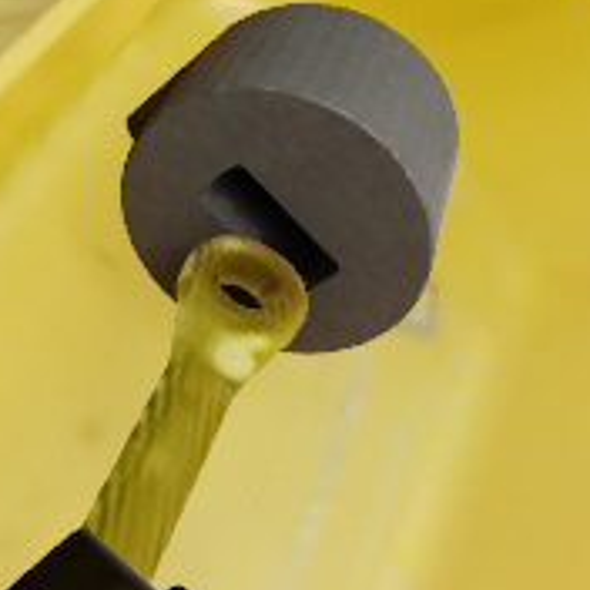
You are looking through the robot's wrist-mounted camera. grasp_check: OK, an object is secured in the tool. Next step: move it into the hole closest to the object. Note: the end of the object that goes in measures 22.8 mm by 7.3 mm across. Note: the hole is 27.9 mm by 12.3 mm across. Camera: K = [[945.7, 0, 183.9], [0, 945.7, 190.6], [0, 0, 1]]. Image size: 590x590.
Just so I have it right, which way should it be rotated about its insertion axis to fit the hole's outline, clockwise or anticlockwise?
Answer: Clockwise
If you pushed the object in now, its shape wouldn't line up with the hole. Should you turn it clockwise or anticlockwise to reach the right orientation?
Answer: Turn it clockwise.
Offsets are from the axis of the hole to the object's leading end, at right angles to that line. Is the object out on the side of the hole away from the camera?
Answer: Yes
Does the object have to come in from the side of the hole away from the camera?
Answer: Yes
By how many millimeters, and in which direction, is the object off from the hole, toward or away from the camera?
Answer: 5 mm away from the camera
